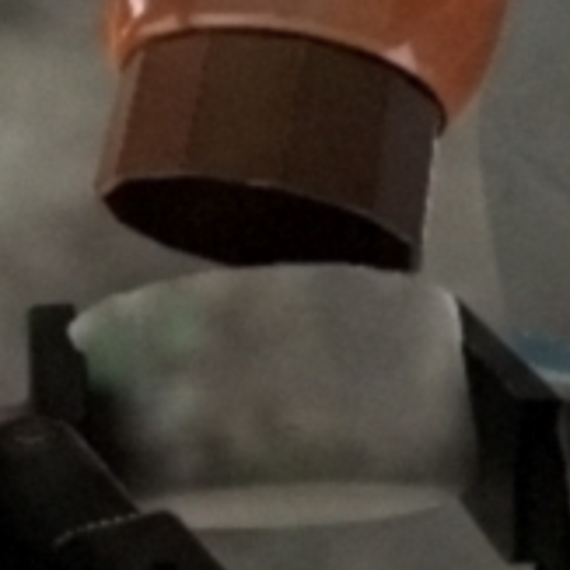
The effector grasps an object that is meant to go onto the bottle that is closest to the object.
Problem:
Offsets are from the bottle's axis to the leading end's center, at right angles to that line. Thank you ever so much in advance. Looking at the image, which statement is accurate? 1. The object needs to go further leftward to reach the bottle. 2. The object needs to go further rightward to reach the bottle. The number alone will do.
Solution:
1
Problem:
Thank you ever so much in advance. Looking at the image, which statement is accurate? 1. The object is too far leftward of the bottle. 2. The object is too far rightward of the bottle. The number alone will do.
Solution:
2
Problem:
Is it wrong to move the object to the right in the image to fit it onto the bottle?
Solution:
Yes
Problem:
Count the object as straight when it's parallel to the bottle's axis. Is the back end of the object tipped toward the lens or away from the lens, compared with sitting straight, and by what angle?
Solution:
Toward the lens, 6°
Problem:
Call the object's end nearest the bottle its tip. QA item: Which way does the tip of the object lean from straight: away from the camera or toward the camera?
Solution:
The tip leans 6° away from the camera.
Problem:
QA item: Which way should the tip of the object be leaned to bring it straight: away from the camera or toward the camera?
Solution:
The tip should be leaned 6° toward the camera.
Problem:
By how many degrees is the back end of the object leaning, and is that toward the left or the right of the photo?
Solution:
16°, toward the right.
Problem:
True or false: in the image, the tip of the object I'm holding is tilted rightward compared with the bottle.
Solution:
False
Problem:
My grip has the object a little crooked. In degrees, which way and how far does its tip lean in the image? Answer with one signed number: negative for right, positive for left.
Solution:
16°
